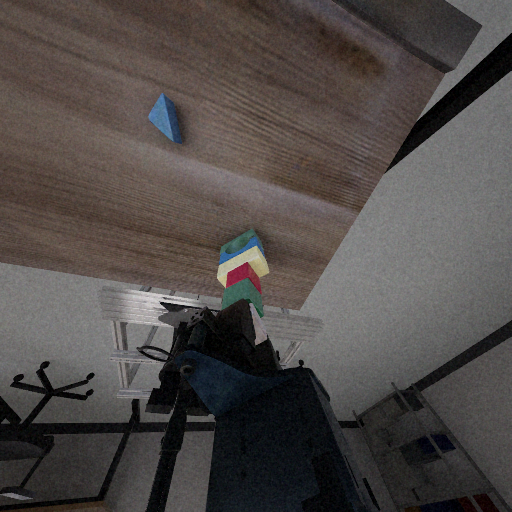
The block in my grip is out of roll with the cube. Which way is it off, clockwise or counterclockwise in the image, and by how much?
Clockwise, by 6°.
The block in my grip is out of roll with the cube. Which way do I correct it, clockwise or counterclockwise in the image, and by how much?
Counterclockwise, by 6°.
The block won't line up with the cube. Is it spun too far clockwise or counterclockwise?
It's spun 6° too far clockwise.
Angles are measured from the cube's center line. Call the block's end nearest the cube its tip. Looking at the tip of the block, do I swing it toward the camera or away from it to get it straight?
Toward
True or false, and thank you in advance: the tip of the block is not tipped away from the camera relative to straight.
False
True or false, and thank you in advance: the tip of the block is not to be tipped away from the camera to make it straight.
True
